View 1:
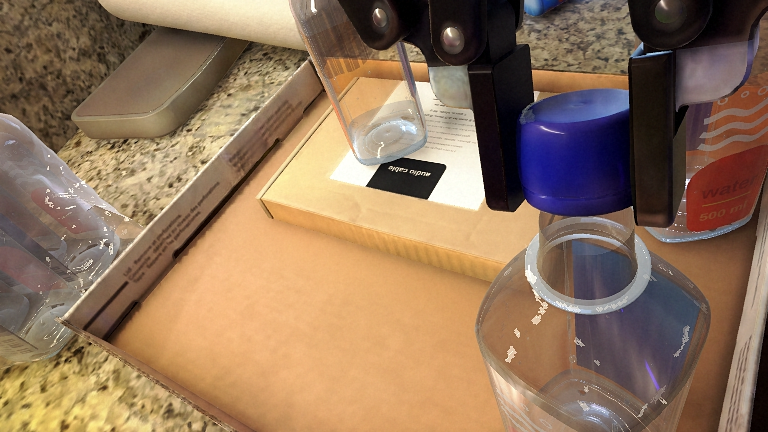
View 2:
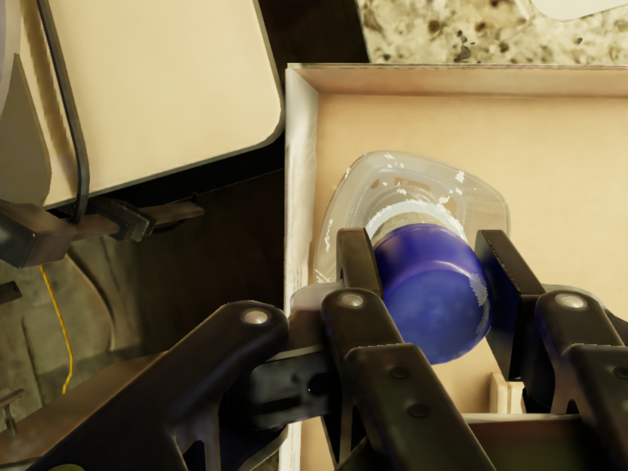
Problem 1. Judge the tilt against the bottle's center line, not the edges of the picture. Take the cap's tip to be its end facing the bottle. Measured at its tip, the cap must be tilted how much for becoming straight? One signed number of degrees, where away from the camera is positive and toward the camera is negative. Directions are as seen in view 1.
+22°
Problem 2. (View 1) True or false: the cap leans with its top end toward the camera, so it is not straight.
False
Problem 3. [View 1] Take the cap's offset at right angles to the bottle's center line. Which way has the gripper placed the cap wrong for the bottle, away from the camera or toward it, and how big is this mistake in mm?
Away from the camera, 1.8 mm.
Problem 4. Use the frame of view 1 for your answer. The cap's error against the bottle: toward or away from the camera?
Away
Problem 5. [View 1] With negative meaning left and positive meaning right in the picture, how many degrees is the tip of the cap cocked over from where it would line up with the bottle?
3°
